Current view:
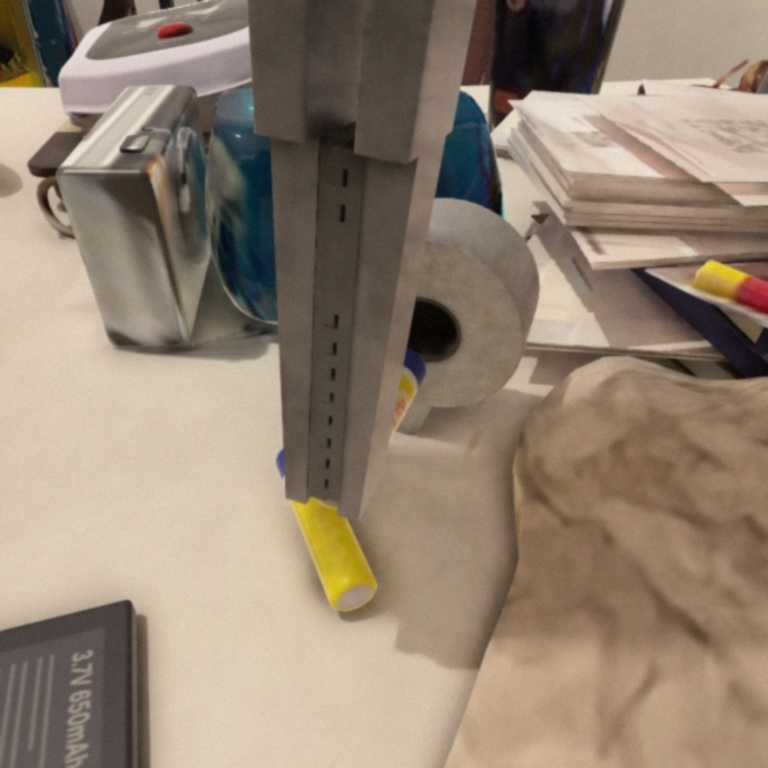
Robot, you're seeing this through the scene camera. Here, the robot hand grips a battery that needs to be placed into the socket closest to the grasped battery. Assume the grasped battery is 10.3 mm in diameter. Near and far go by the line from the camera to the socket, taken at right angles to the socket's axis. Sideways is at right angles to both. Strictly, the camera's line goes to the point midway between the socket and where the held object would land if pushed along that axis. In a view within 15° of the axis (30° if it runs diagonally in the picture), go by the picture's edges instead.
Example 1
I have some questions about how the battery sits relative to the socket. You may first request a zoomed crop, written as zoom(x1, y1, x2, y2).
zoom(340, 240, 480, 380)
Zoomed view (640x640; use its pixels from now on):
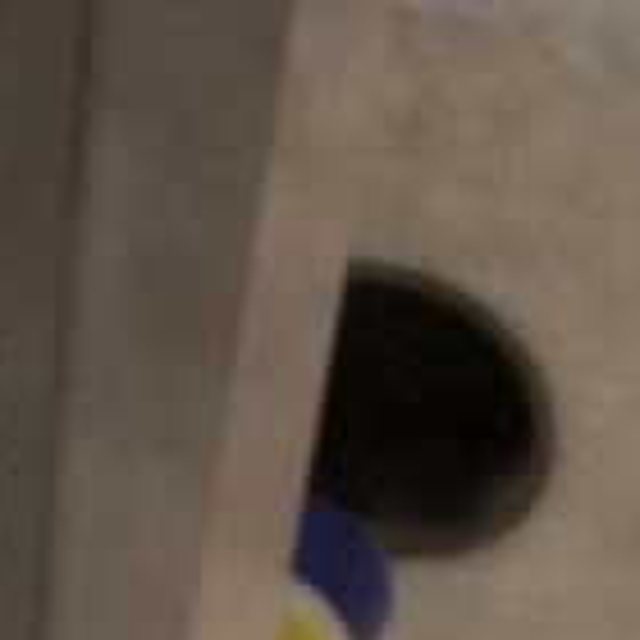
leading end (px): [308, 559]
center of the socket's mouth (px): [384, 415]
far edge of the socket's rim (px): [326, 520]
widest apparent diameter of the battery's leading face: 184 px
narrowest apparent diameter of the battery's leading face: 149 px
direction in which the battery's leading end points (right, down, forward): [0.34, -0.53, 0.78]
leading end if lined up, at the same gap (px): [320, 531]
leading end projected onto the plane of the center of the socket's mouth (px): [372, 443]
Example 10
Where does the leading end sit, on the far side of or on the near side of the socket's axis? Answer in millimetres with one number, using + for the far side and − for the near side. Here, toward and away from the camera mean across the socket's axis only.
2
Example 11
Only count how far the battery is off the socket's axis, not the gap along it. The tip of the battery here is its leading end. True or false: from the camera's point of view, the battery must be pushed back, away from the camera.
False
